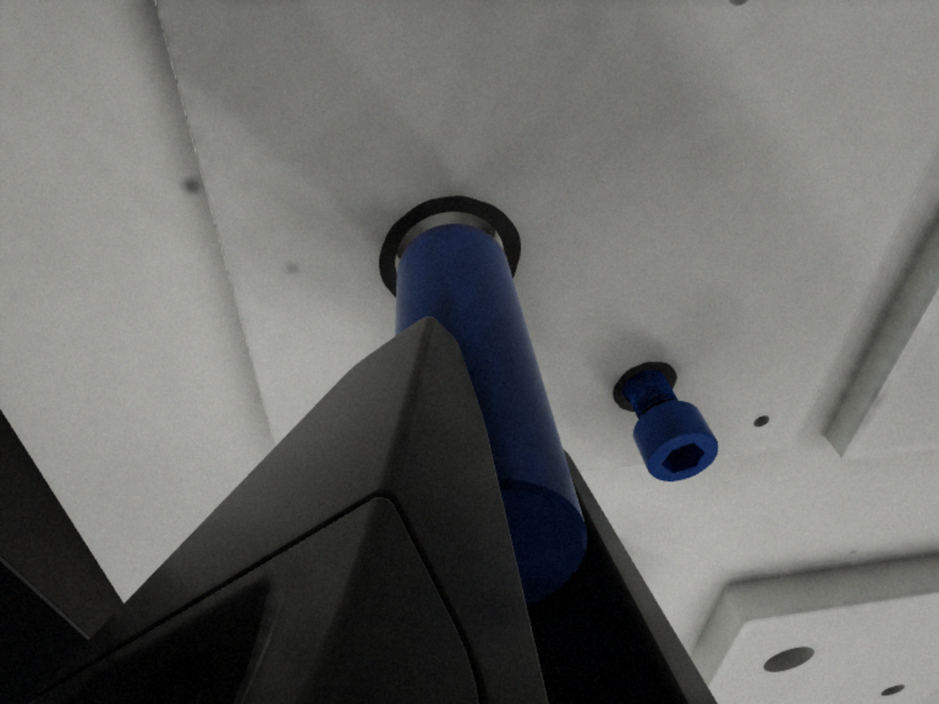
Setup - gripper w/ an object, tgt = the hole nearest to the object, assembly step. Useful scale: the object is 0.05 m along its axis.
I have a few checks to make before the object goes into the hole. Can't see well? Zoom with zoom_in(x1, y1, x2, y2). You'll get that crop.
zoom_in(270, 70, 600, 400)
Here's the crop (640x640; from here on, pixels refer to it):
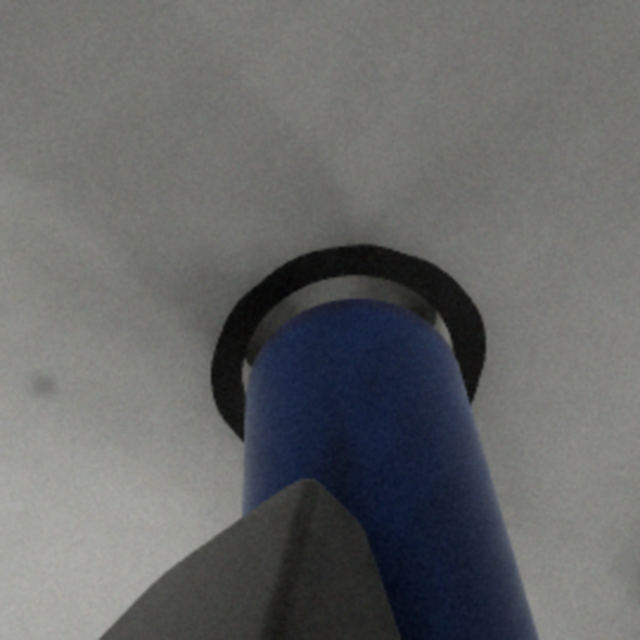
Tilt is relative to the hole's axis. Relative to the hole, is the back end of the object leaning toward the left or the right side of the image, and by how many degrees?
Toward the left side, 3 degrees
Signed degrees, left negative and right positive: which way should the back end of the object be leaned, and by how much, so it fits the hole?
+3°
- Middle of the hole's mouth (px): (349, 372)
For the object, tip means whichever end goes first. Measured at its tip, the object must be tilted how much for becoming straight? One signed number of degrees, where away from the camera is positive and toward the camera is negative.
-7°
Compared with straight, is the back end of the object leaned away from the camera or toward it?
Toward the camera
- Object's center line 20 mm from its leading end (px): (374, 548)
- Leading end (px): (354, 398)
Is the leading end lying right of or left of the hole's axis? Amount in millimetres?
0 mm
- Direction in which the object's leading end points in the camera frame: [-0.08, -0.55, 0.83]
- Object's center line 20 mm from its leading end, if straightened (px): (398, 575)
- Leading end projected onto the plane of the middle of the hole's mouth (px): (340, 338)
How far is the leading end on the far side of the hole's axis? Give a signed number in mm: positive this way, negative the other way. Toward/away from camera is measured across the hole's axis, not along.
-3
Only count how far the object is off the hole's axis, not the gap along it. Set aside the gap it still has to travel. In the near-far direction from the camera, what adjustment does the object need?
Move it farther from the camera.
